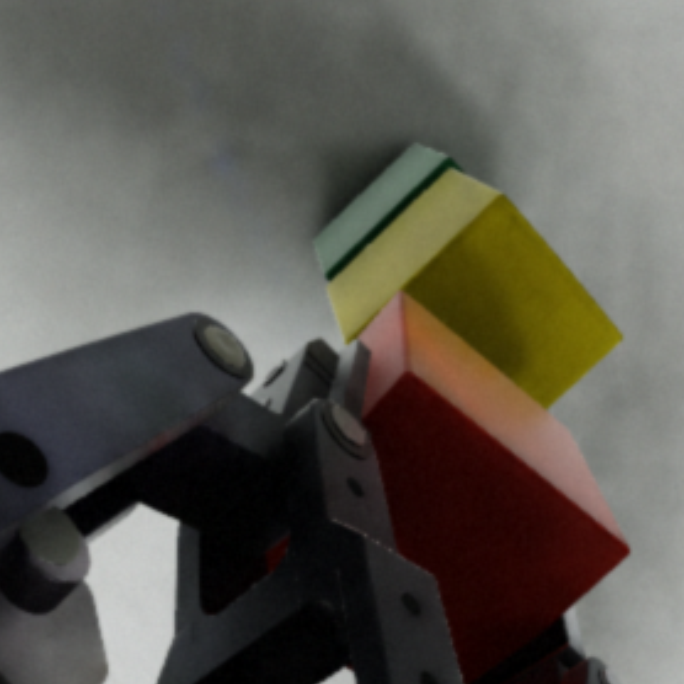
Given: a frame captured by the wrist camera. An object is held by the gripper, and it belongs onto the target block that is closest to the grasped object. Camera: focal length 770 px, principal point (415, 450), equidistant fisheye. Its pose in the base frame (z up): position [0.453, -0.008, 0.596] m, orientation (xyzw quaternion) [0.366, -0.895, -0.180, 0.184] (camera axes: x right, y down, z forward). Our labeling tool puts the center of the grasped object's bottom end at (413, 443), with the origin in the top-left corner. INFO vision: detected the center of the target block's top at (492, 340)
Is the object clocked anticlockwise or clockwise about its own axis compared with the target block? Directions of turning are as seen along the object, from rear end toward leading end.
Anticlockwise
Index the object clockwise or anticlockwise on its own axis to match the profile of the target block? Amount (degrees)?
Clockwise, 6.3°
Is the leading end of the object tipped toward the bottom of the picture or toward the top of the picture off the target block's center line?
Down
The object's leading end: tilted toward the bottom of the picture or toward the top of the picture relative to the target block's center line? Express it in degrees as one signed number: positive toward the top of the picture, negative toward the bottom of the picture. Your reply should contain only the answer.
-1.8
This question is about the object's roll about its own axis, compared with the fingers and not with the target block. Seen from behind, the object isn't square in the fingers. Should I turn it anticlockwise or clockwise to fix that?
clockwise
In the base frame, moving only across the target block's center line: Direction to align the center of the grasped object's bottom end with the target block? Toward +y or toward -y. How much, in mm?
-y, 27.6 mm
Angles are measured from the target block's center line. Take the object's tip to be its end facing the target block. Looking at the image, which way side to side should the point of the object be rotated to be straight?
Left
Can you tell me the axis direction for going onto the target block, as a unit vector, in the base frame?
[0.00, 0.00, -1.00]
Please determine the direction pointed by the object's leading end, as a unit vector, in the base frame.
[-0.13, -0.09, -0.99]
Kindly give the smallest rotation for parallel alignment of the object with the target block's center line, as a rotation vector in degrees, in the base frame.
[5, -7, 0]
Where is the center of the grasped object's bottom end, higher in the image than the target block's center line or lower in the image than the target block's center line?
Lower
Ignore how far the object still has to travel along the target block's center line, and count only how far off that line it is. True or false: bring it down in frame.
False
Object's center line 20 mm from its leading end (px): (417, 487)
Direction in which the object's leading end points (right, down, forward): [-0.04, -0.44, 0.90]
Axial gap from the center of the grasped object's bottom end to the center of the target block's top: 16.4 mm
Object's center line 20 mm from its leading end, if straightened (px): (433, 489)
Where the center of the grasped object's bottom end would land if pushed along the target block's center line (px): (399, 412)
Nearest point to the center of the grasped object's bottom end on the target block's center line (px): (514, 365)
